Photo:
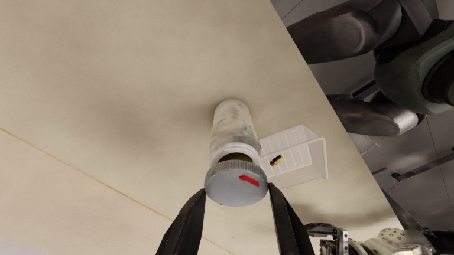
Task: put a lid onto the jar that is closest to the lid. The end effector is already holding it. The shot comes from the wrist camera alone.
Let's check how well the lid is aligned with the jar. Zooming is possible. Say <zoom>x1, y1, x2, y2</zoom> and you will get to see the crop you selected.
<zoom>180, 120, 280, 220</zoom>
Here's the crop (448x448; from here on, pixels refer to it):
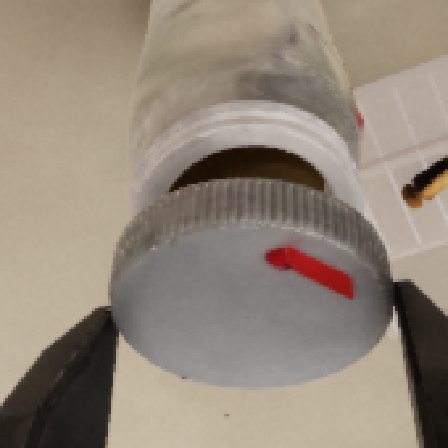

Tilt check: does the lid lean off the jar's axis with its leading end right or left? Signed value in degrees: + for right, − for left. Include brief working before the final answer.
Leading end at (249, 272)
10 mm back along its center line: (249, 321)
If it were straight, that would be at (252, 317)
The difference has a component of 2.8 px left
At about 5.76 px/mm, that's 2.8 / 5.76 = 0.5 mm
Its back end leans asin(0.5 / 10) = 3° that way, so its leading end points right
=> 3

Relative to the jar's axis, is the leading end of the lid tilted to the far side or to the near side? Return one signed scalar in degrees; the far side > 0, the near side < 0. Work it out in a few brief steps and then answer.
Leading end at (249, 272)
10 mm back along its center line: (249, 321)
If it were straight, that would be at (252, 317)
The difference has a component of 3.5 px to the far side
At about 3.84 px/mm, that's 3.5 / 3.84 = 0.9 mm
Its back end leans asin(0.9 / 10) = 5° that way, so its leading end points to the near side
=> -5

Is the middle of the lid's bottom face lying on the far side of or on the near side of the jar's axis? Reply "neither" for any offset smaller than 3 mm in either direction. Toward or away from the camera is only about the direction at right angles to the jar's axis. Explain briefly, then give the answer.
Leading end at (249, 272), jar at (246, 217)
Gap along the axis ≈ 8.4 mm
Pushed straight on, it lands at (247, 238)
Its miss has a component of 20.9 px to the far side
Scale that way ≈ 3.76 px/mm
Offset = 20.9 / 3.76 = 5.6 mm
=> far side
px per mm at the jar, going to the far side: 3.8
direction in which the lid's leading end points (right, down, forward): [0.04, -0.57, 0.82]
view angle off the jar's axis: 44 degrees
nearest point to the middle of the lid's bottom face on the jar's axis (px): (248, 250)
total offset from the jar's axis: 5.5 mm
